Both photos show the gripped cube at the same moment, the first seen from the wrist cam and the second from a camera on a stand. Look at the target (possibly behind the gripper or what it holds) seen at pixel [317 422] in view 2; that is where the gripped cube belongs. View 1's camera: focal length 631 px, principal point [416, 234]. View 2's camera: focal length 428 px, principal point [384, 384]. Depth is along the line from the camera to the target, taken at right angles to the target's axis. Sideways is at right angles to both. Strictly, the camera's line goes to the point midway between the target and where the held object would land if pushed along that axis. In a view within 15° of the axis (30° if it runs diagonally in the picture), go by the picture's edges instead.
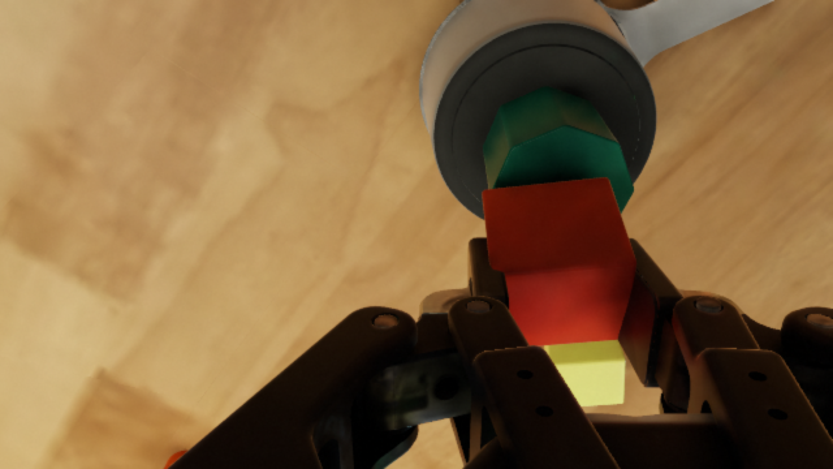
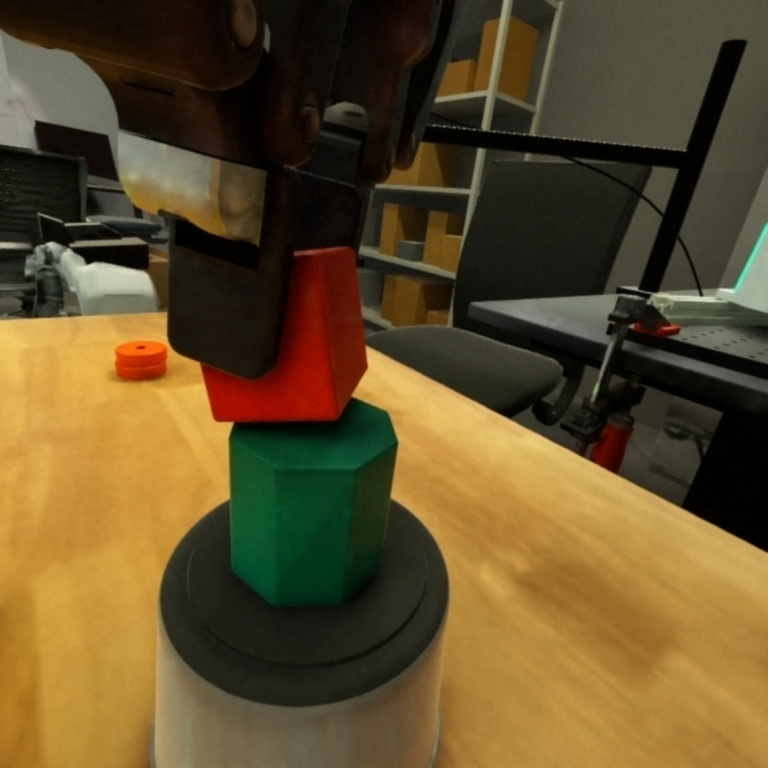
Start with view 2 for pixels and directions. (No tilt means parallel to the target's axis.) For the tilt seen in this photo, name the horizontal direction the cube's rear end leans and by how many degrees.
Left, 11°
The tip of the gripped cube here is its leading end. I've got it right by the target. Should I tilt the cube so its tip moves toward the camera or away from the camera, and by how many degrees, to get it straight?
Tip away from the camera, 5°
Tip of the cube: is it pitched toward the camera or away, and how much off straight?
Toward, 5°
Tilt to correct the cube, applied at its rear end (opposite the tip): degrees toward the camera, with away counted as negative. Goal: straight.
5°
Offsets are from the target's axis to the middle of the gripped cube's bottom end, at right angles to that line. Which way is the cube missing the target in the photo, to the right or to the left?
It's missing it to the left.
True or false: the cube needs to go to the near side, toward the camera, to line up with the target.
True
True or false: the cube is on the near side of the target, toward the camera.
False
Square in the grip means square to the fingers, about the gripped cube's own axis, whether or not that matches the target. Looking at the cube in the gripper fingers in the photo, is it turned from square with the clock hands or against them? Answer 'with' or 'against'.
against
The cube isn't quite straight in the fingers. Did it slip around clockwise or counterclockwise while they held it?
It slipped around counterclockwise, 7 degrees.
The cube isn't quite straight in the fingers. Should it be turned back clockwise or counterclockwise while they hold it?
It should be turned back clockwise, 7 degrees.
